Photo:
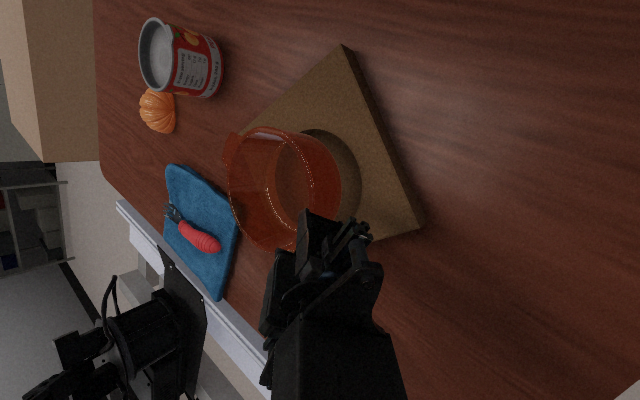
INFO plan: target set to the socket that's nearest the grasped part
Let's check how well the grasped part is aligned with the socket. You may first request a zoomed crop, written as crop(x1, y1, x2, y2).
crop(260, 110, 440, 290)
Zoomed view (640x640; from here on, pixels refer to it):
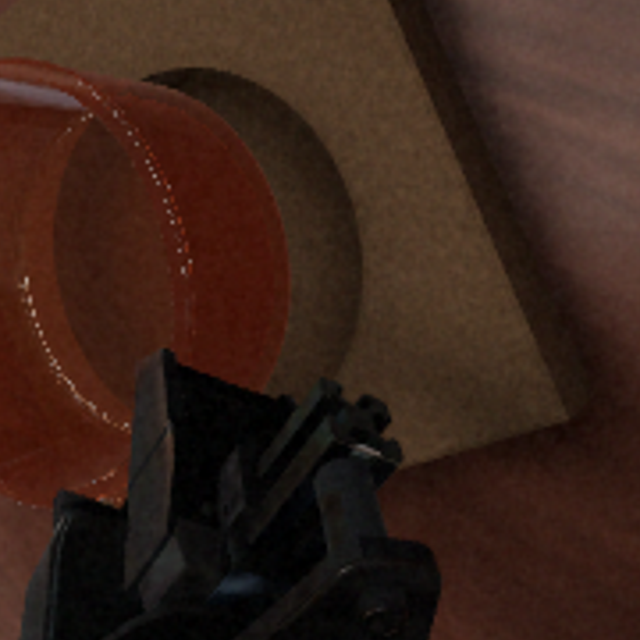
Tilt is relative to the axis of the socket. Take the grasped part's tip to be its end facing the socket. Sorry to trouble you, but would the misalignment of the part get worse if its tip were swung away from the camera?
No
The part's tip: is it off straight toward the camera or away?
Toward, by 2.1°.
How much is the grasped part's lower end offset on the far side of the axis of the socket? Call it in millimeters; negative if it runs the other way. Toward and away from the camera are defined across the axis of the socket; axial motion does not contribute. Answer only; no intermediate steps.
5
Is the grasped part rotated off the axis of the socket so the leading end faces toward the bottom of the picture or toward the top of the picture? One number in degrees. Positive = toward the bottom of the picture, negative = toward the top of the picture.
2.2
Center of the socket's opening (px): (190, 262)
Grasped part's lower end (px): (142, 270)
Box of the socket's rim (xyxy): [53, 67, 362, 445]
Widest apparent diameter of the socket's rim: 380 px
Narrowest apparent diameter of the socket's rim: 304 px
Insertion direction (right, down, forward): [0.57, -0.18, 0.80]
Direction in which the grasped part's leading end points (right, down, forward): [0.60, -0.14, 0.78]
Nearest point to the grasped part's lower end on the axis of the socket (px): (160, 269)
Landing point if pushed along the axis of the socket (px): (173, 264)
